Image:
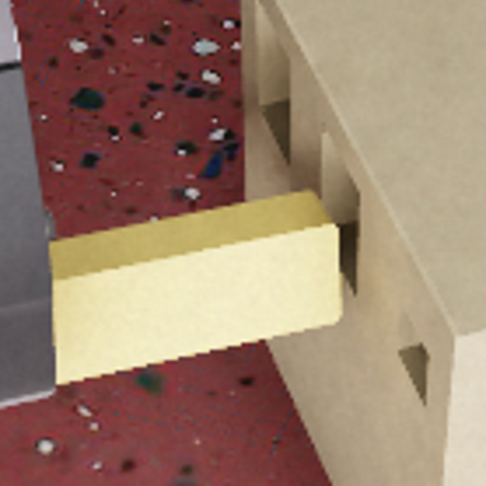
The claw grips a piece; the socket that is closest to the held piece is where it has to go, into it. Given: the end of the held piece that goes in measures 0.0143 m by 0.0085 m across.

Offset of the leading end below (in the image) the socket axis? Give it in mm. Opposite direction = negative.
4.9
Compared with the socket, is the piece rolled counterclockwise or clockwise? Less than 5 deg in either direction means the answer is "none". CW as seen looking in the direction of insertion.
counterclockwise
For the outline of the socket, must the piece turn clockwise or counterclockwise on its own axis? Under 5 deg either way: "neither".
clockwise
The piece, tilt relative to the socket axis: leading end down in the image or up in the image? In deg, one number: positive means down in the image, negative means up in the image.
2
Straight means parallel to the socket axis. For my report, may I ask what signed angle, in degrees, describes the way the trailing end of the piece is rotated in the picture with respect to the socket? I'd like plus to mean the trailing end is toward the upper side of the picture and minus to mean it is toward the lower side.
+2°
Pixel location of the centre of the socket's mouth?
(339, 211)
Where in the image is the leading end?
(328, 255)
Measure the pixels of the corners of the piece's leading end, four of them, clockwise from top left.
(315, 188), (337, 223), (341, 321), (319, 285)
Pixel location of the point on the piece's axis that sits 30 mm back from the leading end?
(90, 305)
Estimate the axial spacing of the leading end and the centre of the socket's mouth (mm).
2.8 mm
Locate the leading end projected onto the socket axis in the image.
(317, 217)
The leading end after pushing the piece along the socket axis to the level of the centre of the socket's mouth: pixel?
(349, 249)
